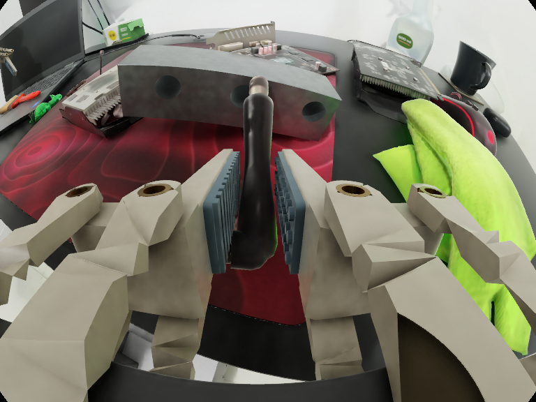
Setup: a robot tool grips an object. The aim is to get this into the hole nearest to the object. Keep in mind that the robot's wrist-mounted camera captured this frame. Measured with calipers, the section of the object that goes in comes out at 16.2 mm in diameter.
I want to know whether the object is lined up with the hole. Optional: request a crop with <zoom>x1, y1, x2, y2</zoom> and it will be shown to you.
<zoom>180, 10, 330, 160</zoom>
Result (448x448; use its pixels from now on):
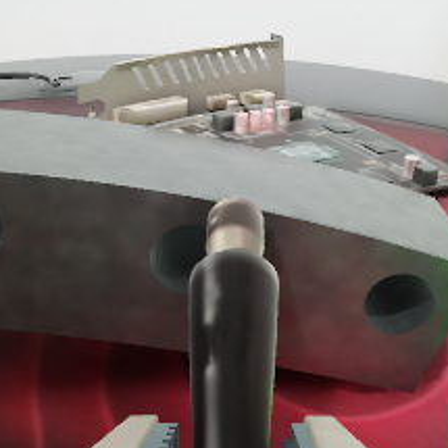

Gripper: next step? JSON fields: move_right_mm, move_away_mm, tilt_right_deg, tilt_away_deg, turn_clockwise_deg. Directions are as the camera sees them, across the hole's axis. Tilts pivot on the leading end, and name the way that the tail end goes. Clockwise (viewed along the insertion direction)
{"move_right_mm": -10.1, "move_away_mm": 11.7, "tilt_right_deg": 5, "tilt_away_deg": -8, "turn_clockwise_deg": 0}
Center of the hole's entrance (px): [190, 259]
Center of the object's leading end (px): [235, 214]
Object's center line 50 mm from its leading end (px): [229, 390]
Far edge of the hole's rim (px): [193, 293]
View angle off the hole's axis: 29 degrees
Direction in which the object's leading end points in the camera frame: [0.00, -0.89, 0.45]
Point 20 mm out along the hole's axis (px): [190, 307]
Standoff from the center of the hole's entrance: 2.7 mm
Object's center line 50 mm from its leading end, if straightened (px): [253, 355]
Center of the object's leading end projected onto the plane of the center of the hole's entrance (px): [235, 209]
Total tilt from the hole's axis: 9 degrees
